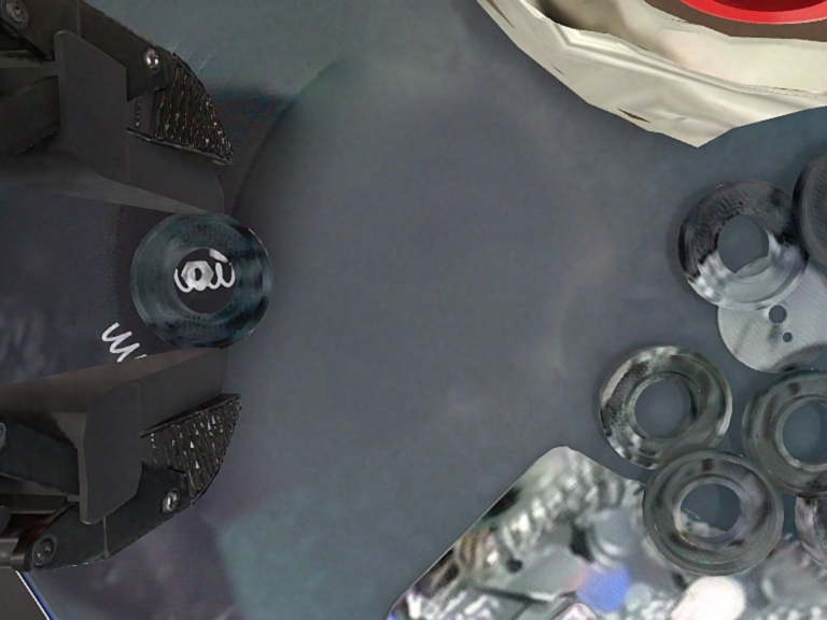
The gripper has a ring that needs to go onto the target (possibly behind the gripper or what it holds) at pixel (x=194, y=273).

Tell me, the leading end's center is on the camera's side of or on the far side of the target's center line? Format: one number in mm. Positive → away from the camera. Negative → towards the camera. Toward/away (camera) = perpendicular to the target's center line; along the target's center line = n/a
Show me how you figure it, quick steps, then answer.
Leading end at [207, 281], target at [194, 273]
Gap along the axis ≈ 2.7 mm
Pushed straight on, it lands at [209, 281]
Its miss has a component of 15.4 px towards the camera
Scale that way ≈ 2.83 px/mm
Offset = 15.4 / 2.83 = 5.4 mm
So: -5.4

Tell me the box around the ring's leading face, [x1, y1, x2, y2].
[139, 213, 274, 348]

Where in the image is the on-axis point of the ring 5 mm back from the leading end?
[201, 280]

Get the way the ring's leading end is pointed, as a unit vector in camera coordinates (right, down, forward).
[0.00, -0.04, 1.00]

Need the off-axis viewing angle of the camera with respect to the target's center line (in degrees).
22 deg
